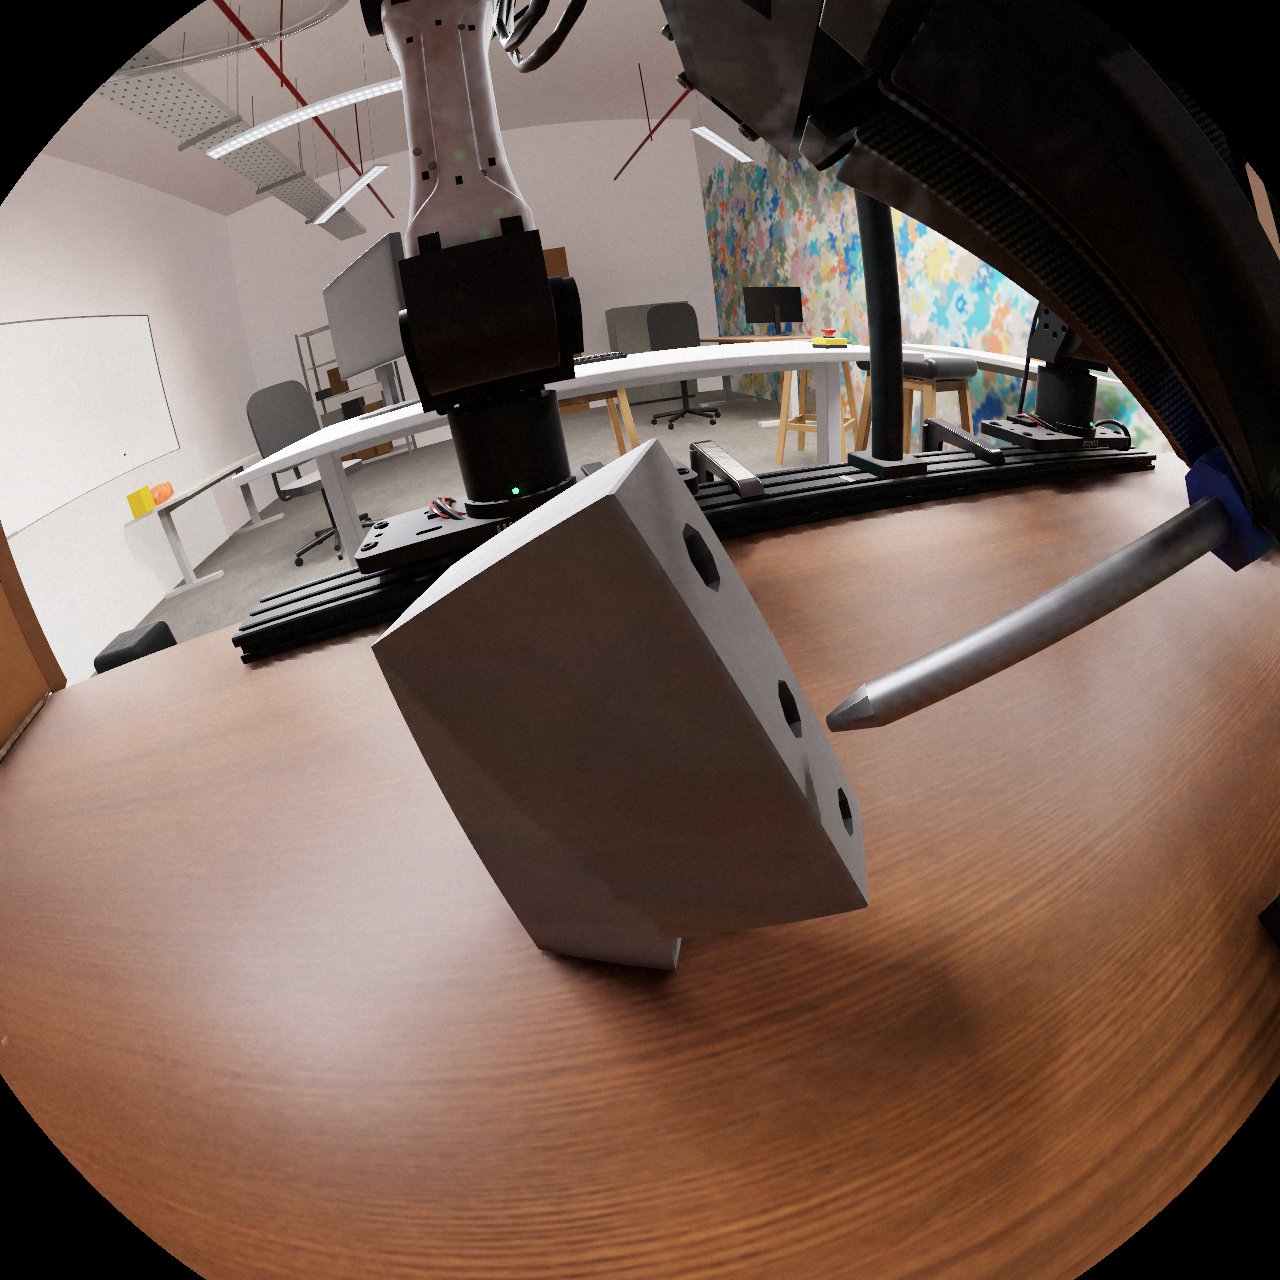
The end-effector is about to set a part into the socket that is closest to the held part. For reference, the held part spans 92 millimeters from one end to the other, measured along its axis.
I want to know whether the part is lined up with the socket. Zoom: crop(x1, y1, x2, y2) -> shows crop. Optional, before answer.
crop(720, 520, 1080, 880)
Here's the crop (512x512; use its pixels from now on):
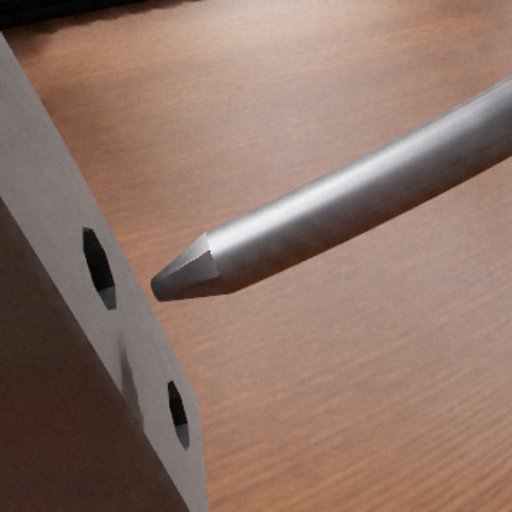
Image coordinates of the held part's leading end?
[154, 291]
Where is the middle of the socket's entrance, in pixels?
[100, 268]
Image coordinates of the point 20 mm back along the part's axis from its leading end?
[332, 210]
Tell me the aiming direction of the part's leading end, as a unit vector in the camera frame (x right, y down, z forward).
[-0.76, 0.43, 0.48]
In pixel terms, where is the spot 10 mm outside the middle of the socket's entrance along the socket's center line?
[189, 236]
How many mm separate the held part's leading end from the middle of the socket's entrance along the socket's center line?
4.7 mm
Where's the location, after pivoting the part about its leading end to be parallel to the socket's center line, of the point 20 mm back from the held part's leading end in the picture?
[337, 225]
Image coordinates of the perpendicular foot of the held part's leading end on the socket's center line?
[141, 253]
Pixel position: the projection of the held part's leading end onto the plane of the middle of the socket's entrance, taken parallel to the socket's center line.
[113, 305]
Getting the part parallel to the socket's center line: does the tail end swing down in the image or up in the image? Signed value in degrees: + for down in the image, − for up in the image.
4.5
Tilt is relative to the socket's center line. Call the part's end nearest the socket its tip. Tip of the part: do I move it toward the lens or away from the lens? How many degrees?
Toward the lens, 3.9°
